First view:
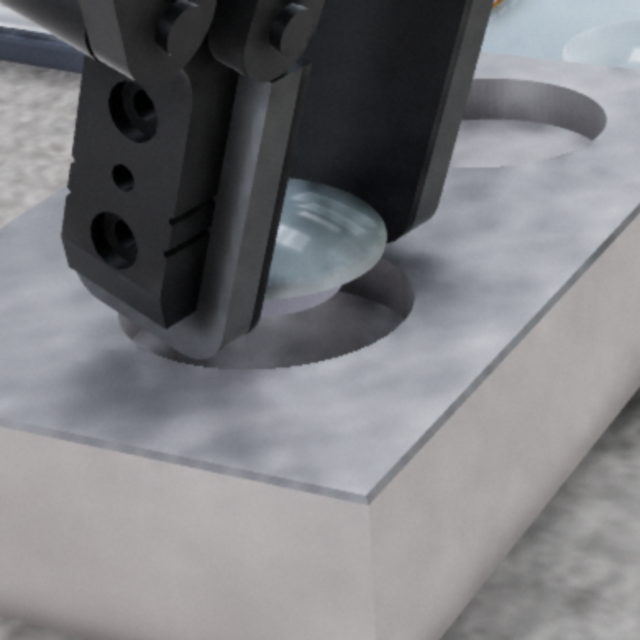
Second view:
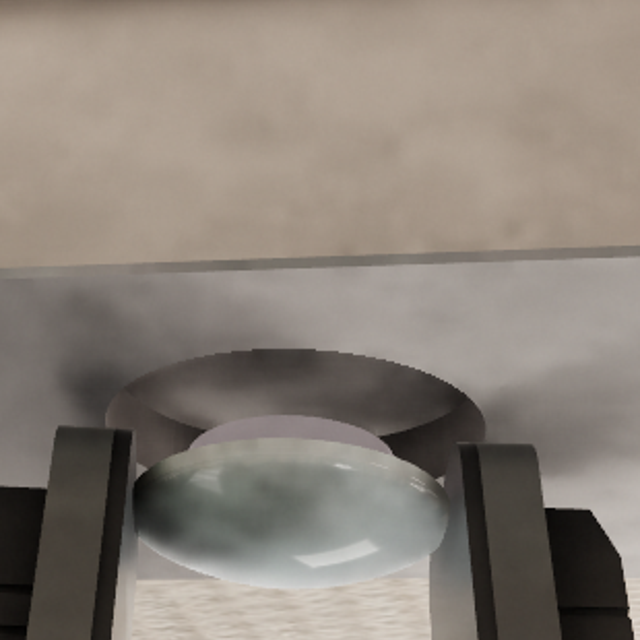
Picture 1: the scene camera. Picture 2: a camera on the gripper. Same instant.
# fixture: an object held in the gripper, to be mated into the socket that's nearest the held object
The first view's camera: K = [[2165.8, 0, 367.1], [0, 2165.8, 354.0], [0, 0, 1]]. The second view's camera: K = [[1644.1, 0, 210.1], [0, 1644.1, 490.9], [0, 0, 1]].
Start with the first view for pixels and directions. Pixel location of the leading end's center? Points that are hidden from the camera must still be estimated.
(261, 278)

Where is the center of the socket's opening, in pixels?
(266, 301)

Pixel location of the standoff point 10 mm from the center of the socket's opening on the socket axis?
(260, 223)

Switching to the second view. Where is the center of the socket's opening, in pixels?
(294, 432)

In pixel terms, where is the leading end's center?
(290, 462)

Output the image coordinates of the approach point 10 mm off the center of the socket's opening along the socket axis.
(291, 534)

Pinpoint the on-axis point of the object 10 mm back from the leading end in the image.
(287, 562)

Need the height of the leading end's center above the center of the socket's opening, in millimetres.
3 mm

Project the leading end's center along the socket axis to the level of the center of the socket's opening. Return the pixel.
(291, 435)

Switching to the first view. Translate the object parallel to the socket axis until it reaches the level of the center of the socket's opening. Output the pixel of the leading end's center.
(262, 299)

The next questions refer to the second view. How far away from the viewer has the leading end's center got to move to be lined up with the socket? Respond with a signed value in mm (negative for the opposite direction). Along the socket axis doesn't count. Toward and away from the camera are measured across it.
-1

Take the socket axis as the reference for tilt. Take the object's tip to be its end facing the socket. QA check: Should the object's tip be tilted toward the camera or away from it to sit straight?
The tip should be tilted 3.1° toward the camera.
